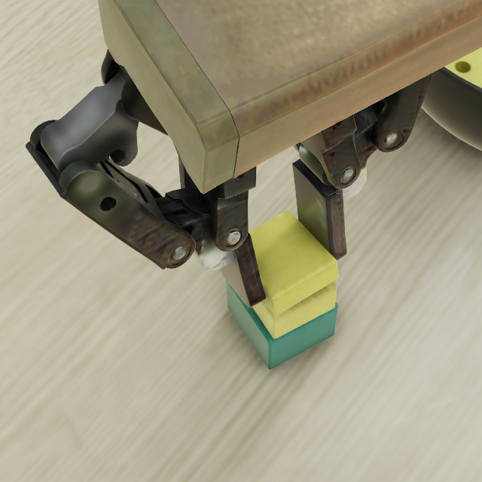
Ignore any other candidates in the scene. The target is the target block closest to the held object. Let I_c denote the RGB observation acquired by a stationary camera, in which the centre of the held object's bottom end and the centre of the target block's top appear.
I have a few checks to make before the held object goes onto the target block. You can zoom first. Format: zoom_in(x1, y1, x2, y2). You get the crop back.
zoom_in(180, 210, 360, 390)
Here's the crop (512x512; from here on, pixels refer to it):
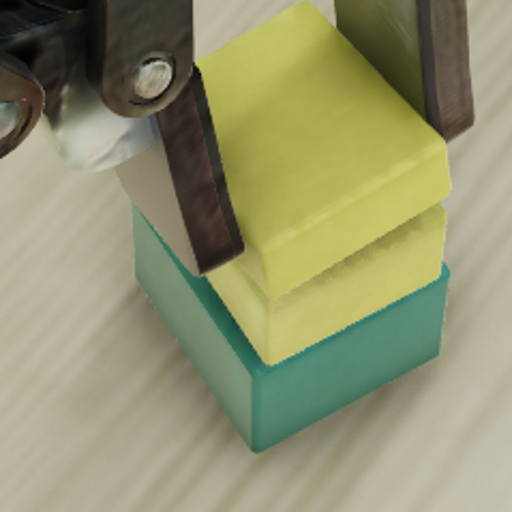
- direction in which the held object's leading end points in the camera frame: [0.15, 0.65, 0.74]
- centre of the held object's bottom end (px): [295, 172]
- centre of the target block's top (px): [296, 170]

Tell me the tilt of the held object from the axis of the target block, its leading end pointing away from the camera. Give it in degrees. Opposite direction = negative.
-7

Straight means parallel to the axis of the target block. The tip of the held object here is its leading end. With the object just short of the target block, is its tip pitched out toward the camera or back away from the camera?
Out toward the camera

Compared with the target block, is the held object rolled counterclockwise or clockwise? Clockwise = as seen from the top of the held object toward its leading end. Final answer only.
counterclockwise

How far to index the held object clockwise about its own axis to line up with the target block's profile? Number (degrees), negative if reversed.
2
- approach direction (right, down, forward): [0.02, 0.55, 0.83]

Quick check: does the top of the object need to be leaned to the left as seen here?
No.

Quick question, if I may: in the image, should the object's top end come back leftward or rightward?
It should come back 8° rightward.

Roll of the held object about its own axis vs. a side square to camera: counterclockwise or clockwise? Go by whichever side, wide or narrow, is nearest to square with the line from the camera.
counterclockwise

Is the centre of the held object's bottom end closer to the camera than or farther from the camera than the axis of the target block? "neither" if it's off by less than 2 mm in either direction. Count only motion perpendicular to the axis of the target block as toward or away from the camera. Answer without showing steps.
closer

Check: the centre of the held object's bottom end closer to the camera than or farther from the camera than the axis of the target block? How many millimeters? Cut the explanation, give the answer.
5 mm closer
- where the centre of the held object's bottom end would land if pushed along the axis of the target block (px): [294, 199]
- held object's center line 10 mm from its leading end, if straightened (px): [296, 130]
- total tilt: 11°
